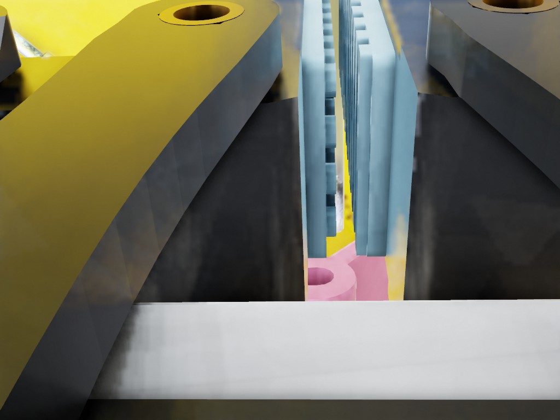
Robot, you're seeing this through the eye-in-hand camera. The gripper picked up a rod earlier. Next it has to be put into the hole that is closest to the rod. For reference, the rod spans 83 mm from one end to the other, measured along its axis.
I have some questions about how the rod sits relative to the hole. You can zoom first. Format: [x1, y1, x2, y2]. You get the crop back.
[170, 60, 490, 380]
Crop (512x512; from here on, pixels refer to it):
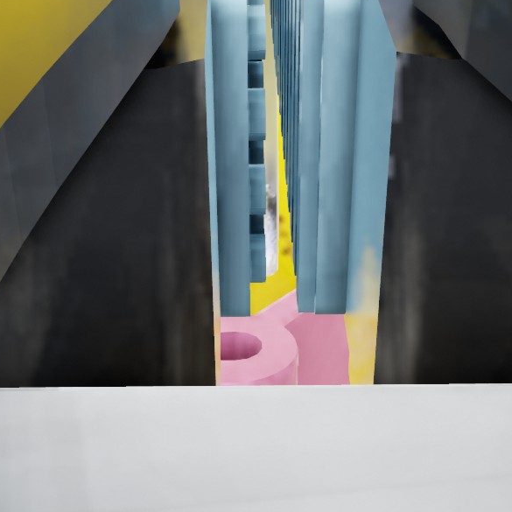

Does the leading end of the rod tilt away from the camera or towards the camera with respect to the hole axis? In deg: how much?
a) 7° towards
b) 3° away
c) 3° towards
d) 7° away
d

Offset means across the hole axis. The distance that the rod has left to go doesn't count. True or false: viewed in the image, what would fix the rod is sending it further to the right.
False

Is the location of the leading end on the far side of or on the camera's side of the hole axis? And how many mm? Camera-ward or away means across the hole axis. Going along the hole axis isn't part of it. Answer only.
3.3 mm to the camera's side

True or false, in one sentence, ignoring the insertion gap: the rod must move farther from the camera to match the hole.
True, it must move farther from the camera.

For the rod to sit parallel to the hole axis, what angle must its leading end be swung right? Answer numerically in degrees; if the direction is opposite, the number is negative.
0
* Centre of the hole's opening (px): (229, 345)
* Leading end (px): (265, 270)
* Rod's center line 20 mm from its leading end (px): (266, 134)
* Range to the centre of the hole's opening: 14.6 cm
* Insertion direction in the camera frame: [0.03, 0.90, 0.43]
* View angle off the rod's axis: 56°
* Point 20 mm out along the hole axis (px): (228, 215)
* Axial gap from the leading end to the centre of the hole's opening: 13.5 mm
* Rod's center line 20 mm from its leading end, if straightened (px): (266, 126)
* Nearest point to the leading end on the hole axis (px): (228, 259)
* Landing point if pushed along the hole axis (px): (264, 358)
